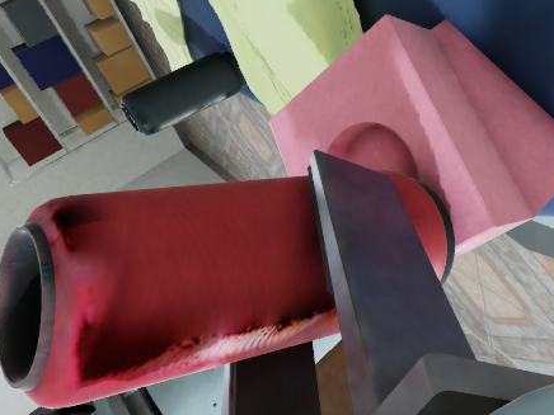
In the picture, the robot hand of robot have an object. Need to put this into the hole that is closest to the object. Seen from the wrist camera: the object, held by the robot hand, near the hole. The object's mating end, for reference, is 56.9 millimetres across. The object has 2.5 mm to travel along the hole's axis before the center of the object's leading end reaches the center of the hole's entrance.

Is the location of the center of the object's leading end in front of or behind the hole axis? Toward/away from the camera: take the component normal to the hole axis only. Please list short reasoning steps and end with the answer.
Leading end at [402, 237], hole at [365, 184]
Gap along the axis ≈ 2.5 mm
Pushed straight in, it lands at [405, 237]
Its miss has a component of 32.0 px toward the viewer
Scale that way ≈ 1.81 px/mm
Offset = 32.0 / 1.81 = 17.7 mm
Final answer: in front
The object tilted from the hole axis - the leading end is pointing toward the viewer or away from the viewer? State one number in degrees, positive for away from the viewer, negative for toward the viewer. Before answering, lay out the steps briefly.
Leading end at [402, 237]
50 mm back along its center line: [315, 252]
If it were straight, that would be at [318, 255]
The difference has a component of 2.7 px away from the viewer
At about 2.06 px/mm, that's 2.7 / 2.06 = 1.3 mm
Its back end leans asin(1.3 / 50) = 1° that way, so its leading end points toward the viewer
Final answer: -1
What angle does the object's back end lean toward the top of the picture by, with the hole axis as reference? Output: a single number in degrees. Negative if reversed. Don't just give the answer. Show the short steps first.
Leading end at [402, 237]
50 mm back along its center line: [315, 252]
If it were straight, that would be at [318, 255]
The difference has a component of 3.2 px toward the top of the picture
At about 3.0 px/mm, that's 3.2 / 3.0 = 1.1 mm
Its back end leans asin(1.1 / 50) = 1° that way, so its leading end points toward the bottom of the picture
Final answer: 1
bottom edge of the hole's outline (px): [374, 249]
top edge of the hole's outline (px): [357, 123]
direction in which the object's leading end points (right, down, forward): [0.66, 0.09, 0.75]
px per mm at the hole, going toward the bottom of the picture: 2.2
